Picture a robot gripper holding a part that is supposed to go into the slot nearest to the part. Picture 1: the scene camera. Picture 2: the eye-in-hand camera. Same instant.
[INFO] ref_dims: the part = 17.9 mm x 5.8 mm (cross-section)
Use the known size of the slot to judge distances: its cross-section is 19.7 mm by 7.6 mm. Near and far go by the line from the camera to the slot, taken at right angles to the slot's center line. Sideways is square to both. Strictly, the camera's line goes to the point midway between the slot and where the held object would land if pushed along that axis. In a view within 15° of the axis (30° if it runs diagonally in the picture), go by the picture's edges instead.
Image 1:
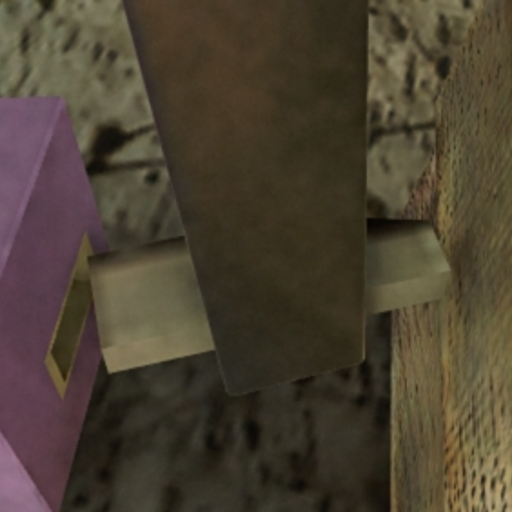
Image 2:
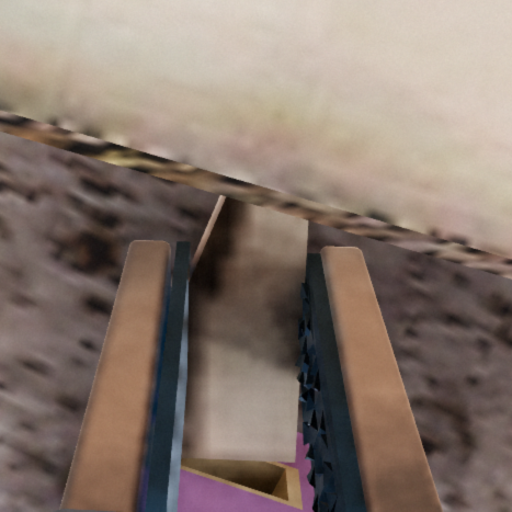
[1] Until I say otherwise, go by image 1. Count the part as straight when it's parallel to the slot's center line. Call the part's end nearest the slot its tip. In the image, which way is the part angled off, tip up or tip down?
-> Tip down
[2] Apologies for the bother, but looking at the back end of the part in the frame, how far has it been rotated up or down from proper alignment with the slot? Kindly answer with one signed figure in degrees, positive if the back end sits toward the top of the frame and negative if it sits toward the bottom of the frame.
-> +15°
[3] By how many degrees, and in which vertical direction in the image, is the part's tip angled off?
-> 15° down
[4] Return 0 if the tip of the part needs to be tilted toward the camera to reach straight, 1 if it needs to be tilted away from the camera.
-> 1
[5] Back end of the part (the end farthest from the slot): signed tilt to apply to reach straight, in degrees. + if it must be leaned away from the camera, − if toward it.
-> -14°
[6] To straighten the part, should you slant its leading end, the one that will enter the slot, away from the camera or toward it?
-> away
